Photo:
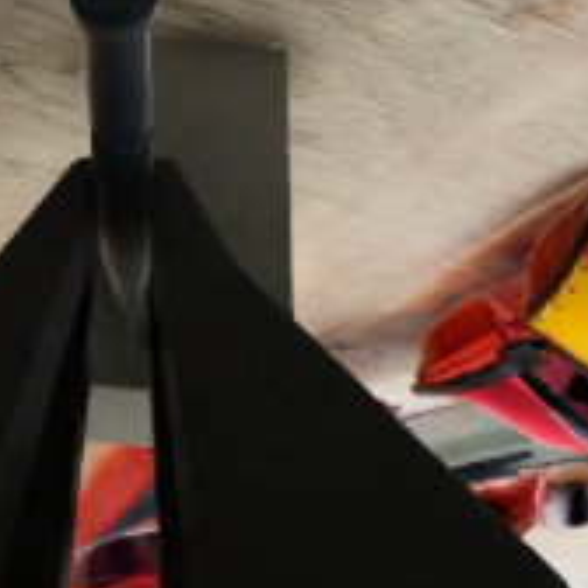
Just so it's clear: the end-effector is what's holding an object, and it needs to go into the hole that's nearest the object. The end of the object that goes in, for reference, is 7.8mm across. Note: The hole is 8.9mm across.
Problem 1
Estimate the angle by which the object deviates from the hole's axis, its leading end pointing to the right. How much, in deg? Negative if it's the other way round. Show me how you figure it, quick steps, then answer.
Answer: Leading end at (130, 304)
50 mm back along its center line: (122, 141)
If it were straight, that would be at (134, 137)
The difference has a component of 11.7 px to the left
At about 7.95 px/mm, that's 11.7 / 7.95 = 1.5 mm
Its rear end leans asin(1.5 / 50) = 2° that way, so its leading end points to the right
=> 2

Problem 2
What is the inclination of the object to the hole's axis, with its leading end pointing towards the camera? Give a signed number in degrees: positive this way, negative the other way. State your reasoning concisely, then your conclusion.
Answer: If it were straight, the object would be seen about 23° from end-on
It's seen about 23° from end-on
Its rear end leans 23 - 23 = 0°
=> 0
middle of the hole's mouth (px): (154, 325)
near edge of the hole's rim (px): (153, 351)
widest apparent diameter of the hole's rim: 51 px
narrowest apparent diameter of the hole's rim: 50 px
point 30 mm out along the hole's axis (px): (160, 246)
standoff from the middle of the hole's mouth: 9.6 mm
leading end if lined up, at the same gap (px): (155, 303)
